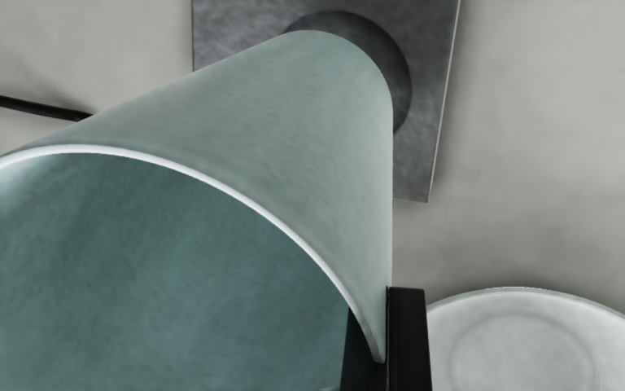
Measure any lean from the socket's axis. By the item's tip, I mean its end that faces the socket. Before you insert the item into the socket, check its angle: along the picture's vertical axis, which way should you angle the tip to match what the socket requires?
Down
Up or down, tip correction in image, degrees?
Down 5°
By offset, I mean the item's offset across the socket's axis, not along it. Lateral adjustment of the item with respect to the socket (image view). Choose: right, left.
Right
